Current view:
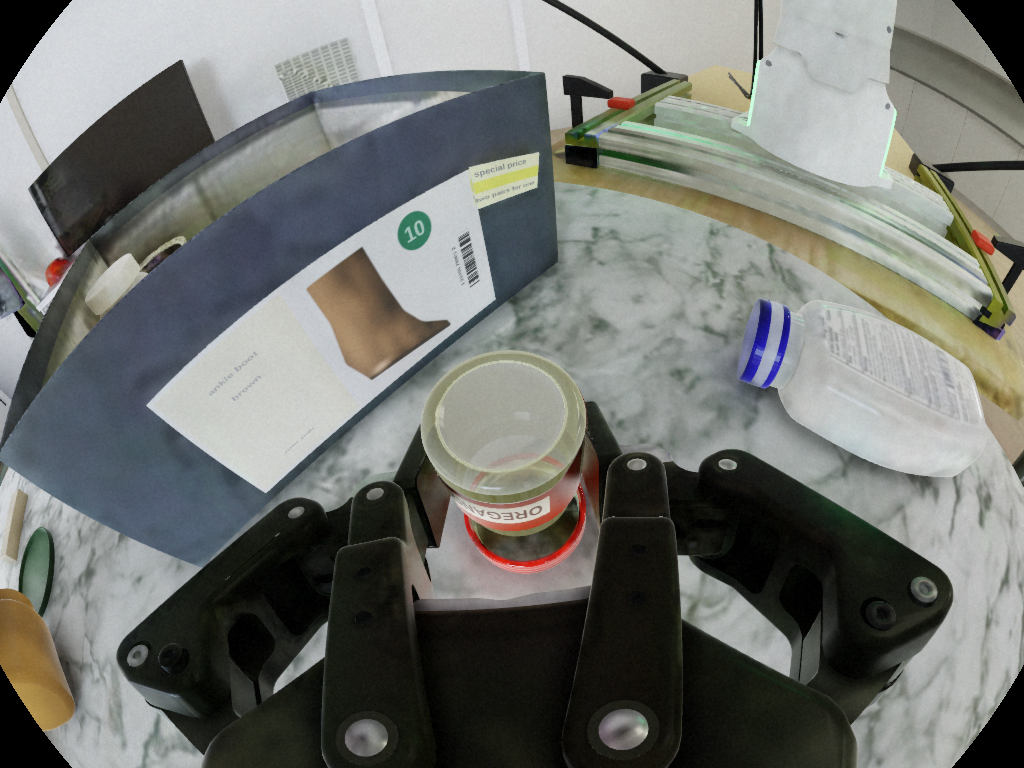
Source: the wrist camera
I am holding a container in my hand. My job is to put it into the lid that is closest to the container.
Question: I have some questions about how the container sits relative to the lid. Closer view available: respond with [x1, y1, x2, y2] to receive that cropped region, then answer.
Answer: [410, 400, 660, 650]
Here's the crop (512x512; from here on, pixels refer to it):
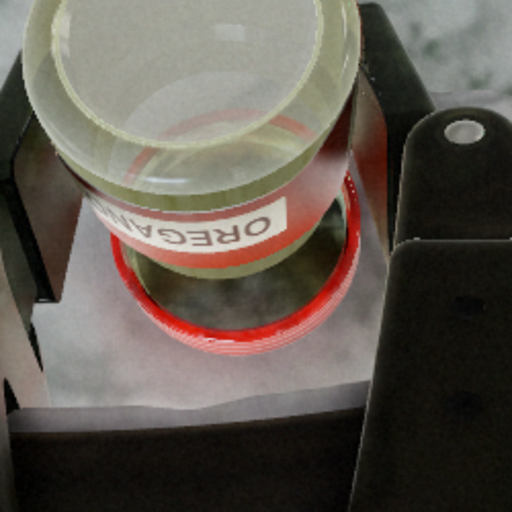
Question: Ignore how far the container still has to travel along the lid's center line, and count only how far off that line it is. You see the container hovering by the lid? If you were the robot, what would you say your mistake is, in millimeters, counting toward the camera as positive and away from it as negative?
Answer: -9.1 mm
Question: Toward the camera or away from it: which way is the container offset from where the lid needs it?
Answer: Away
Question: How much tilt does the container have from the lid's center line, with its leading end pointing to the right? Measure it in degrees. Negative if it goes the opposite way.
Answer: -1
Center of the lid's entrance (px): (233, 218)
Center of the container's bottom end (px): (219, 169)
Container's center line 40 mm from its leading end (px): (192, 56)
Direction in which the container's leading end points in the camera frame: [0.10, 0.59, 0.80]
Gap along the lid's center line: 1.0 mm
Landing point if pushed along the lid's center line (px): (220, 172)
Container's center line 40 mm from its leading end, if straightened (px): (185, 55)
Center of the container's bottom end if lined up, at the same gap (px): (232, 216)
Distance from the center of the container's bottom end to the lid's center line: 9.1 mm
